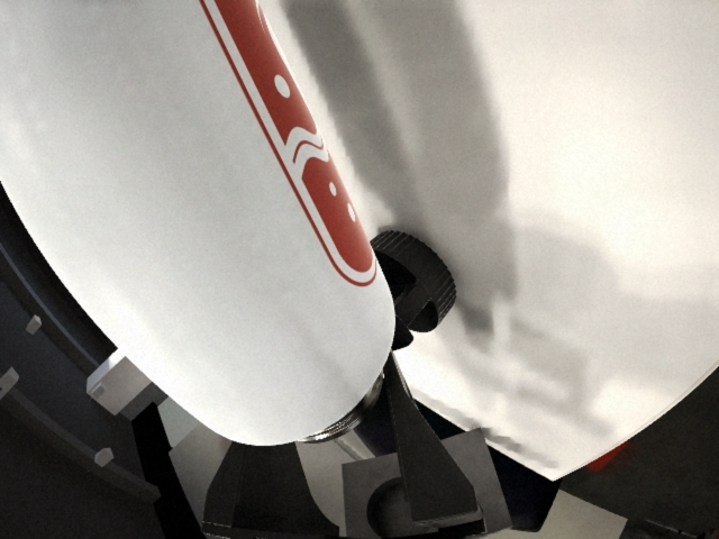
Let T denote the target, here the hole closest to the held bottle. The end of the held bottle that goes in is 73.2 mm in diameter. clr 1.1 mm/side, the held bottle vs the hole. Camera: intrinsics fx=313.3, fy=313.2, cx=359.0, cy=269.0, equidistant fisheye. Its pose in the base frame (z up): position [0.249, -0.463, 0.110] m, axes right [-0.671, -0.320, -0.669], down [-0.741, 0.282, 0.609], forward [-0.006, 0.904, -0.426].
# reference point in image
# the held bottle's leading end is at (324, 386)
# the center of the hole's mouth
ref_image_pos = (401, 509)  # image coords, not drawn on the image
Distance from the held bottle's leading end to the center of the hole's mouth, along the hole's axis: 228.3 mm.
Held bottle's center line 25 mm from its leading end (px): (297, 354)
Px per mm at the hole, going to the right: 1.0
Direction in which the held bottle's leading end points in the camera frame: [0.37, 0.77, 0.52]
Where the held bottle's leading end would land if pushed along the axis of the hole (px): (421, 491)
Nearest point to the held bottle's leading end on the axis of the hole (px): (278, 422)

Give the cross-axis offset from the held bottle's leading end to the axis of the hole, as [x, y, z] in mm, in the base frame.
[2.2, 2.9, 27.2]

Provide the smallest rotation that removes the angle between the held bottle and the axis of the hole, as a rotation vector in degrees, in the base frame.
[0, 0, -2]

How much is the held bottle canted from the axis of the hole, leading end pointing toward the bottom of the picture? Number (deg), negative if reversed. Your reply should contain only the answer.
1

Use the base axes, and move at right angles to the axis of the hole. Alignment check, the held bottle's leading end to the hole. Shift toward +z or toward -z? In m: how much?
+z, 0.027 m

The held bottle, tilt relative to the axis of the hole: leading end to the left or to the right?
Right

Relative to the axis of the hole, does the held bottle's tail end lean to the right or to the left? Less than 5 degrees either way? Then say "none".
none

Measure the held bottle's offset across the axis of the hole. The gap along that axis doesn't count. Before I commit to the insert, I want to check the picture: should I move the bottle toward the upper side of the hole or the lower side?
Move it toward the lower side in the picture.

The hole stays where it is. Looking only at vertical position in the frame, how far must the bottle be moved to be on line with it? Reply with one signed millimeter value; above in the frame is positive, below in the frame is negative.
-16 mm
